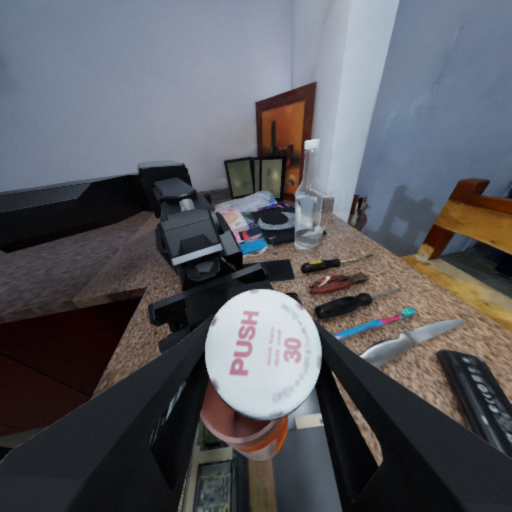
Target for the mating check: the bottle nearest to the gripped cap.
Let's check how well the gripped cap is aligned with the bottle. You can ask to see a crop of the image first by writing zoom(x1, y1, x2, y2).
zoom(170, 250, 420, 500)
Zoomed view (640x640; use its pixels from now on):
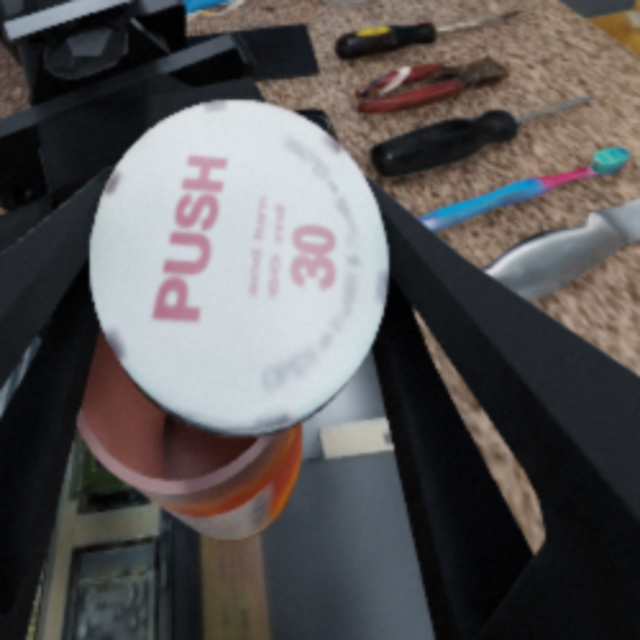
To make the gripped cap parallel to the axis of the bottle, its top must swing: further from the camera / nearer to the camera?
Further
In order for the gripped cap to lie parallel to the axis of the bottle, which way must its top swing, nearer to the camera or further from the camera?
Further
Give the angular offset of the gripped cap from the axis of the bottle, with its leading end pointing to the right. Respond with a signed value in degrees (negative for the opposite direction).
-1
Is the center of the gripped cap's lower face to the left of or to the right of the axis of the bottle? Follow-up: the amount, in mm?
Right, 14.5 mm
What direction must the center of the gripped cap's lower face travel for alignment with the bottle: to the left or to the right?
Left
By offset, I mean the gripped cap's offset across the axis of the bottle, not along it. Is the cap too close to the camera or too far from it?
Too far
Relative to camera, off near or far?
Far
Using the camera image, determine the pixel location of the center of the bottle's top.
[184, 318]
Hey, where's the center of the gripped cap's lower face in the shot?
[236, 246]
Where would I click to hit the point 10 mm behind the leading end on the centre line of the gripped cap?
[237, 233]
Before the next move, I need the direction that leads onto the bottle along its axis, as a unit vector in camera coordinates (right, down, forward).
[0.11, 0.81, 0.58]
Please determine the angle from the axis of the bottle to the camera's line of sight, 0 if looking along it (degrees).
22 degrees
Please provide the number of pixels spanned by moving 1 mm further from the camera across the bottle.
5.3
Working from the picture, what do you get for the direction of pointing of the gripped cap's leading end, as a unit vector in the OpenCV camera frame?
[0.02, 0.67, 0.74]
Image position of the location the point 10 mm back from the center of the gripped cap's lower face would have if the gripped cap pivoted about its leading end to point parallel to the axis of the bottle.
[232, 222]
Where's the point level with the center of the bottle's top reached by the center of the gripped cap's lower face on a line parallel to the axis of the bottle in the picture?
[240, 265]
